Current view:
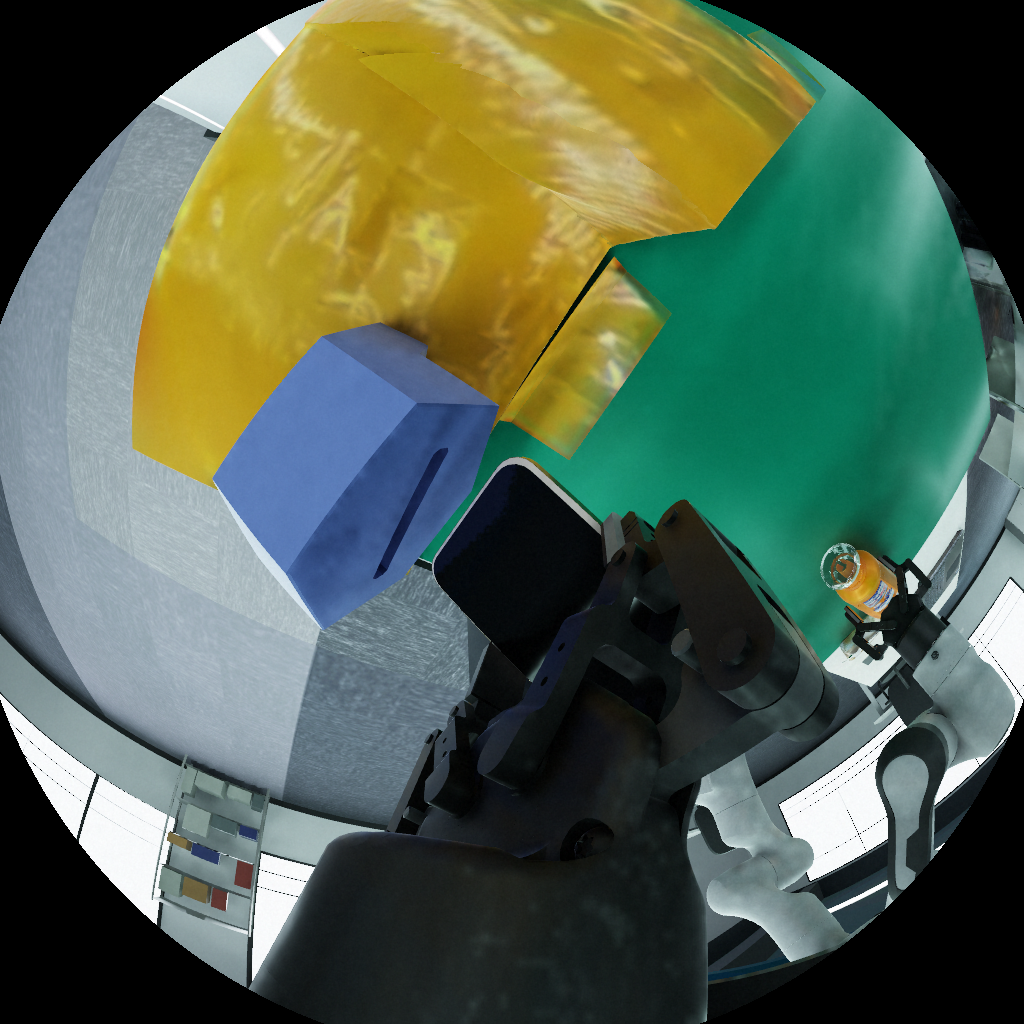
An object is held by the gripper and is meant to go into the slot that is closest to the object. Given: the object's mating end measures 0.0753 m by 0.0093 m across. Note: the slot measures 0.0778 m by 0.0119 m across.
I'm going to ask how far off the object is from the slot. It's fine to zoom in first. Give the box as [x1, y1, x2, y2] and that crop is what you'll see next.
[290, 320, 640, 670]
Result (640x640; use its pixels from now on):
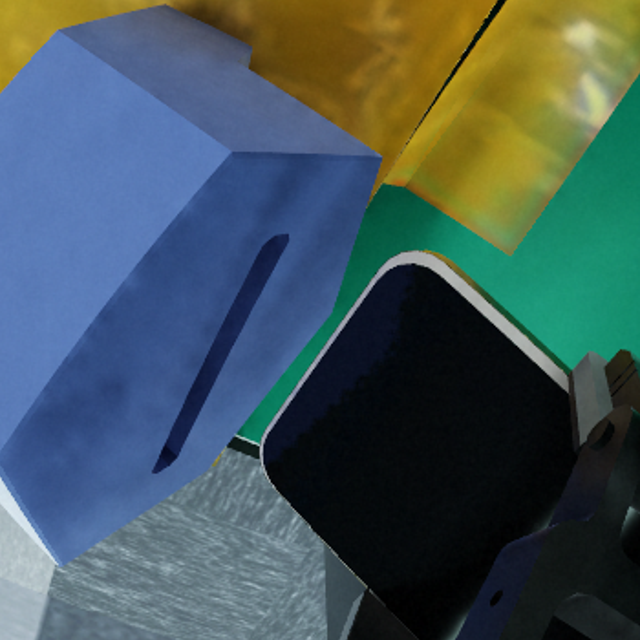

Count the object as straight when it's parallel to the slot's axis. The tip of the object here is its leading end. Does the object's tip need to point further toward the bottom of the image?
Yes

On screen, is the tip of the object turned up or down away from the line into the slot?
up

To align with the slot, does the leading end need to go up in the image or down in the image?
down

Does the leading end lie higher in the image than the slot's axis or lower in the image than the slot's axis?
higher

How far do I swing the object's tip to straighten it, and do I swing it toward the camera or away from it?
5.3°, toward the camera

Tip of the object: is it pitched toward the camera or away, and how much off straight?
Away, 5.3°
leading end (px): (323, 351)
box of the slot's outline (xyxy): [149, 232, 293, 478]
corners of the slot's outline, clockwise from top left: (266, 237), (293, 232), (175, 462), (149, 478)
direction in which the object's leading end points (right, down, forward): [-0.69, -0.68, 0.24]
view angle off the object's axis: 71.0°
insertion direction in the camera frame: [-0.79, -0.60, 0.14]
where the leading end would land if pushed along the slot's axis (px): (262, 302)
